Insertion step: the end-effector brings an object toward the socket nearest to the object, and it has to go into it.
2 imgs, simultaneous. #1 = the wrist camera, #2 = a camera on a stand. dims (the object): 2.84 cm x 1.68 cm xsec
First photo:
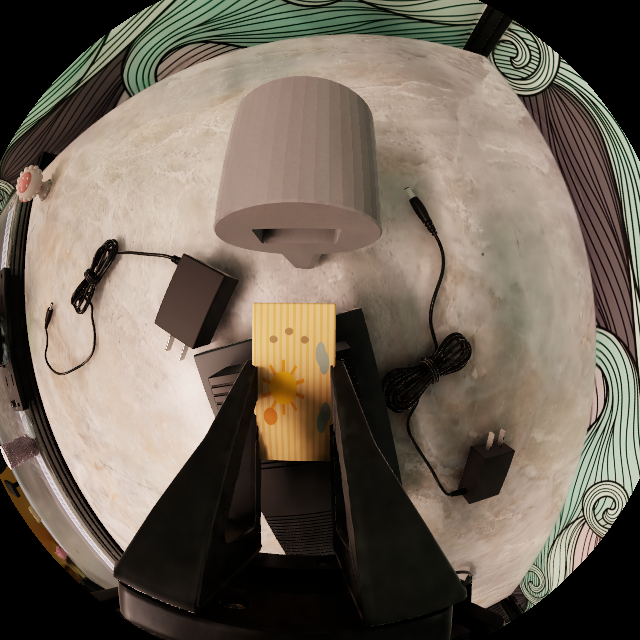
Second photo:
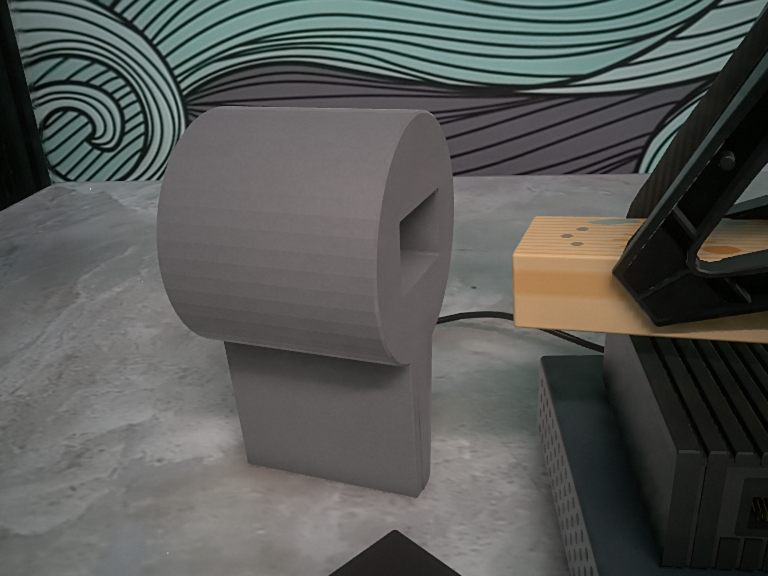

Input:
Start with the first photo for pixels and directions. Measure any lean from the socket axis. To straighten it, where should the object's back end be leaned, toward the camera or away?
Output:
It should be leaned away from the camera.
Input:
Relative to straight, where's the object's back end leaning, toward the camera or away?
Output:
It's leaning toward the camera.
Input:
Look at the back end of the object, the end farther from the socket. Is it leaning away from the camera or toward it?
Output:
Toward it
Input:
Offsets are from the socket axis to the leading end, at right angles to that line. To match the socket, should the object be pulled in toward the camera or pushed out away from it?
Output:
Pulled in
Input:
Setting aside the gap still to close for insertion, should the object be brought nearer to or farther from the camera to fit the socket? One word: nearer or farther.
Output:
nearer
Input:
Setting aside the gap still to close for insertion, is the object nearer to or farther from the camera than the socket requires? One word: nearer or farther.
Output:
farther
